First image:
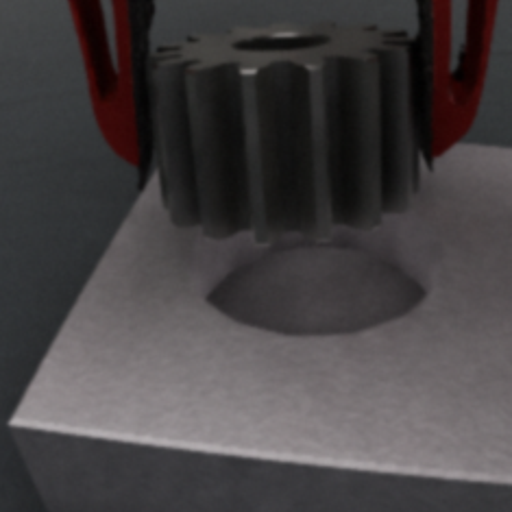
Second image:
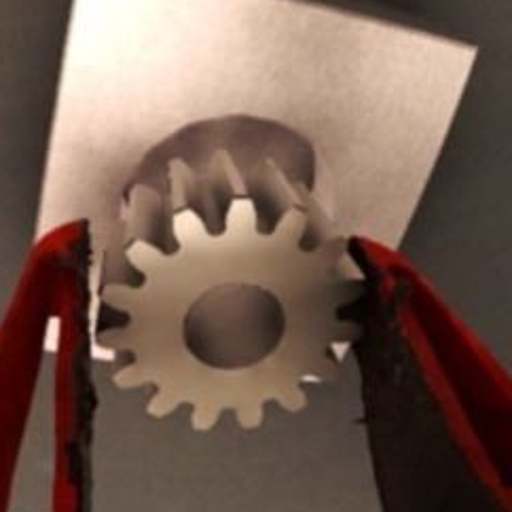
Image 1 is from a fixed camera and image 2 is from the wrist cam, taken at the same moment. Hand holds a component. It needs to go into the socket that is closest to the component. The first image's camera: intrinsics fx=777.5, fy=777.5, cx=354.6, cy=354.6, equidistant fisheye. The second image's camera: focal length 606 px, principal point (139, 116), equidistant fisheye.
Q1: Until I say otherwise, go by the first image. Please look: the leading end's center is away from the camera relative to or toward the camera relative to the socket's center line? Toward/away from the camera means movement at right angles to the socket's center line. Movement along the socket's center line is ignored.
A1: toward
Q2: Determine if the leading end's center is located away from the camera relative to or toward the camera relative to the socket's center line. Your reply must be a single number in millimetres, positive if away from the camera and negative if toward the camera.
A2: -1.3
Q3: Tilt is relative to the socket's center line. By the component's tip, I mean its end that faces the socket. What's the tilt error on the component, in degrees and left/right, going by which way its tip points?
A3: 2° right
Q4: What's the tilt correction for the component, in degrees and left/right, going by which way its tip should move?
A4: 2° left
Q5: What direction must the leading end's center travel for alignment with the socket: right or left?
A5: right
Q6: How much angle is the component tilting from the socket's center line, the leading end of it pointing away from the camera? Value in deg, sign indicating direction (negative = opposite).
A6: -11
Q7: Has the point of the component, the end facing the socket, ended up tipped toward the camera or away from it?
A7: Toward the camera
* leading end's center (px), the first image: (290, 193)
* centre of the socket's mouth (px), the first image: (315, 250)
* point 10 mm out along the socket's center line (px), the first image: (314, 203)
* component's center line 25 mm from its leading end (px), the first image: (282, 45)
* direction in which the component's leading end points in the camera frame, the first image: [0.03, 0.84, 0.54]
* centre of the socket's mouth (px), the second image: (229, 215)
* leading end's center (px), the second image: (217, 257)
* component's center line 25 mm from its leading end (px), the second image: (234, 326)
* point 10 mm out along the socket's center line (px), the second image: (236, 242)
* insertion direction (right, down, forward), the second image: [-0.01, -0.38, 0.92]
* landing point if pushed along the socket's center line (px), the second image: (210, 221)
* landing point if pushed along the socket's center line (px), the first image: (293, 255)
